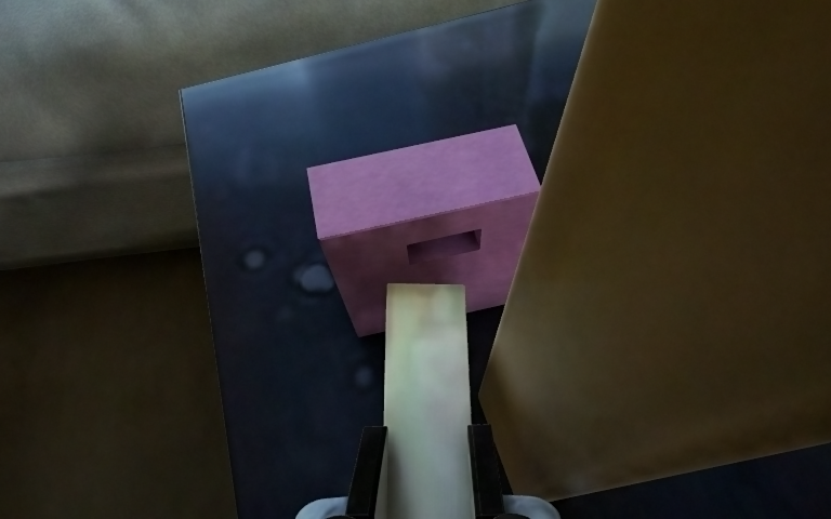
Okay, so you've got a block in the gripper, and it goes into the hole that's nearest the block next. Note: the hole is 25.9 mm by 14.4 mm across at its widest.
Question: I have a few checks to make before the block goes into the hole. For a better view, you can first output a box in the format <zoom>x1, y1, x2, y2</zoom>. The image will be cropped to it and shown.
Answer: <zoom>320, 139, 700, 519</zoom>
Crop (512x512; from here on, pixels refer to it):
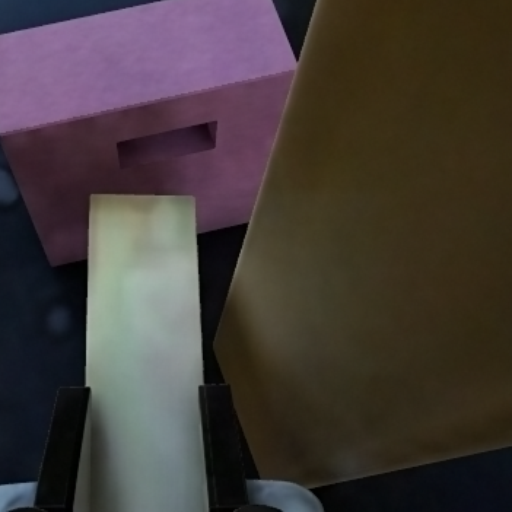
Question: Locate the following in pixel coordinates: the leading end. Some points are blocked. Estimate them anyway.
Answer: [140, 206]
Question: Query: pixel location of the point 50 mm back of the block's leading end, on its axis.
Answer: [143, 415]
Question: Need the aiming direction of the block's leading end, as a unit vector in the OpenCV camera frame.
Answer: [0.00, -0.88, 0.48]
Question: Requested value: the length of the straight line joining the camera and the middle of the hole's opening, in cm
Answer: 20.0 cm
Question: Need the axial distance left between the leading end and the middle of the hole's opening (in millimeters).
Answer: 15 mm
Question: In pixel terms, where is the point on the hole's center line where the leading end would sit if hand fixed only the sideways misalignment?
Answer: [181, 196]
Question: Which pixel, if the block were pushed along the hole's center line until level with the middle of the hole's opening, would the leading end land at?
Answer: [127, 154]
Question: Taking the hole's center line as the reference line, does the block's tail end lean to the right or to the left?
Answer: Left
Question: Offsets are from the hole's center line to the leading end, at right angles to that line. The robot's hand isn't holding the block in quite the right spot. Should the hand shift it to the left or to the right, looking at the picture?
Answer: It should shift it to the right.
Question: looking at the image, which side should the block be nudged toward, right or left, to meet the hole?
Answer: right
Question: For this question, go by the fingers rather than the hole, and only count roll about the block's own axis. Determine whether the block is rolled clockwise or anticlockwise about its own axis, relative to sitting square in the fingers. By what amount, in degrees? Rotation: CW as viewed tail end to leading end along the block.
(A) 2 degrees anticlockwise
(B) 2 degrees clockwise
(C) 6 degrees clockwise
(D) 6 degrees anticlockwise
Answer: C
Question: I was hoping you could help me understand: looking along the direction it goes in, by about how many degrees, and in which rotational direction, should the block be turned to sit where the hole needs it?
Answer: 6° counterclockwise
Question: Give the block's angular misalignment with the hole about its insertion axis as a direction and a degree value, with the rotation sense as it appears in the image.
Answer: clockwise 6 deg
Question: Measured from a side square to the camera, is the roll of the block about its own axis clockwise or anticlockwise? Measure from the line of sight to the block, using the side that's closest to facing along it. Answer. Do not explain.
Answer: Clockwise
